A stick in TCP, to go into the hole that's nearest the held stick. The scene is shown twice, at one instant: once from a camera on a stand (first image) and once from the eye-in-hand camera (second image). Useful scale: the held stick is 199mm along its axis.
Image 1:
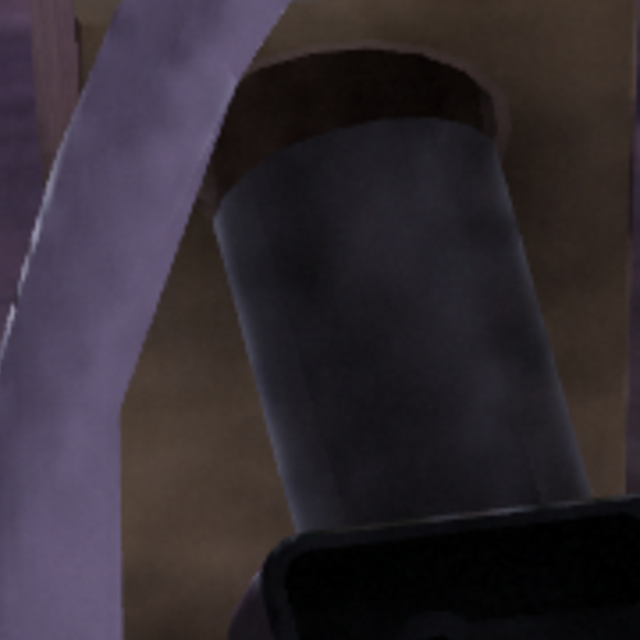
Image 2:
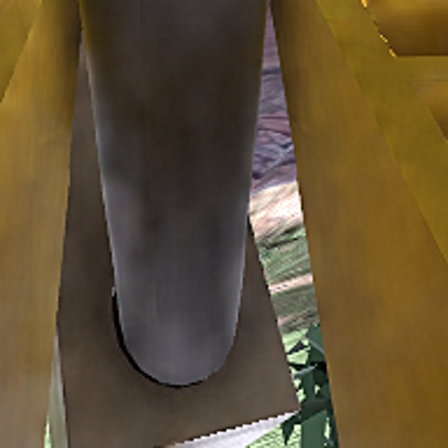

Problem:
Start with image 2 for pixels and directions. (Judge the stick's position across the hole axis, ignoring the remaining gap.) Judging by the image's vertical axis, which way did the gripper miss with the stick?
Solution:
Down
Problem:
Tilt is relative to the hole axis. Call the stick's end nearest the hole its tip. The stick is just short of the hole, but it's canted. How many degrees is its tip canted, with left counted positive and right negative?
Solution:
-9°
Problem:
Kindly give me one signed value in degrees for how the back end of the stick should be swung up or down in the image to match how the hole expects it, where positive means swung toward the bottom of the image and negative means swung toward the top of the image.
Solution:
+6°
